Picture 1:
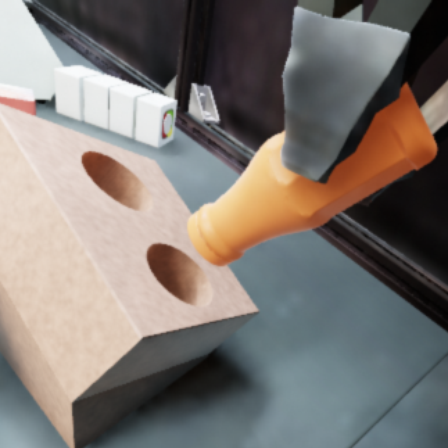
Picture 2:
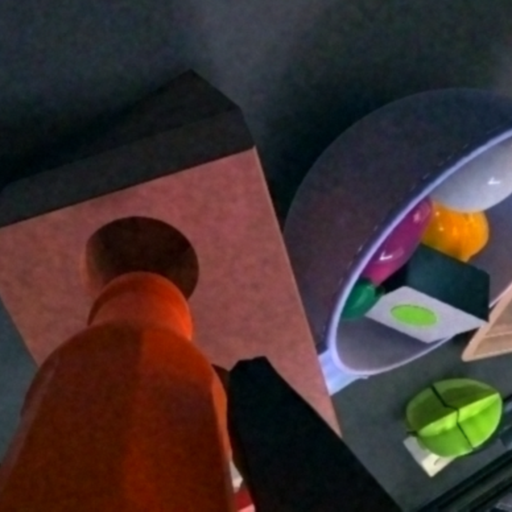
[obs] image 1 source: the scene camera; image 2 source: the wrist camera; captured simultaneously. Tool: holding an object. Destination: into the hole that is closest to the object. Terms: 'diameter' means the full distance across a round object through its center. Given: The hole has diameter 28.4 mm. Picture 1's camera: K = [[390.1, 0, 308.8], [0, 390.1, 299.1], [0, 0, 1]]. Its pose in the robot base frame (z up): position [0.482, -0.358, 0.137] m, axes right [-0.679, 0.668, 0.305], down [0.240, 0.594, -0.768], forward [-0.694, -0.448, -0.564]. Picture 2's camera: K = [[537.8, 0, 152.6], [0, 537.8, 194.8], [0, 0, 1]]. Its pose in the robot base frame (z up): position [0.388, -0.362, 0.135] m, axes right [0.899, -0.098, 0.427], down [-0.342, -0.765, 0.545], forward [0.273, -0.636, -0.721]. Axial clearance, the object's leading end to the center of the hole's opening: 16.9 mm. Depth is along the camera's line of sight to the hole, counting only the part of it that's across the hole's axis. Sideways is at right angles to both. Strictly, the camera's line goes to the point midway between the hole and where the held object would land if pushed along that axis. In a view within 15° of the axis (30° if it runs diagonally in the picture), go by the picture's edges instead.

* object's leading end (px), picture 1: (209, 241)
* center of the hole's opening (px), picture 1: (181, 274)
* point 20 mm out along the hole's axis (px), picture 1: (219, 238)
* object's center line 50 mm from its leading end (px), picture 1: (333, 159)
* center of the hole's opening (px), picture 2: (138, 270)
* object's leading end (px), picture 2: (141, 316)
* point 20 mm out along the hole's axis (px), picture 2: (131, 322)
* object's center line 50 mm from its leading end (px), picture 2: (116, 487)
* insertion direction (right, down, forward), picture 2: [0.05, -0.40, 0.92]
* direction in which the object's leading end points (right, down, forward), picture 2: [0.04, -0.18, 0.98]
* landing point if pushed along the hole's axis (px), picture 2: (146, 273)
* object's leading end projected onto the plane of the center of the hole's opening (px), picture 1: (177, 271)
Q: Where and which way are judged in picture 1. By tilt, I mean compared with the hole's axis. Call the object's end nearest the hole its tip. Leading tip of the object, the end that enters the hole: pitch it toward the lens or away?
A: Toward the lens
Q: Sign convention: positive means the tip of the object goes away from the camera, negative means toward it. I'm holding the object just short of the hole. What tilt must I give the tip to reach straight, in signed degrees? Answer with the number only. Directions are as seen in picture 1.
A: -10
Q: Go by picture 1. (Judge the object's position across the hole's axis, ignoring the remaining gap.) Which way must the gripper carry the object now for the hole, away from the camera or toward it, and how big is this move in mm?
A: Away from the camera, 0.7 mm.
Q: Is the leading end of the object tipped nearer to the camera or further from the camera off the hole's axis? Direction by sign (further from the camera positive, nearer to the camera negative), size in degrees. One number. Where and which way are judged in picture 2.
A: 13
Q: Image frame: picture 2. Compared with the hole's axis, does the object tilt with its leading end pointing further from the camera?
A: yes
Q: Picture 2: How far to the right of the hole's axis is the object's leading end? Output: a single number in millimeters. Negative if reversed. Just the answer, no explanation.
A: 1.8
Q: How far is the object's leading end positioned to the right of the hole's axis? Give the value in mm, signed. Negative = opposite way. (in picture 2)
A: 1.8
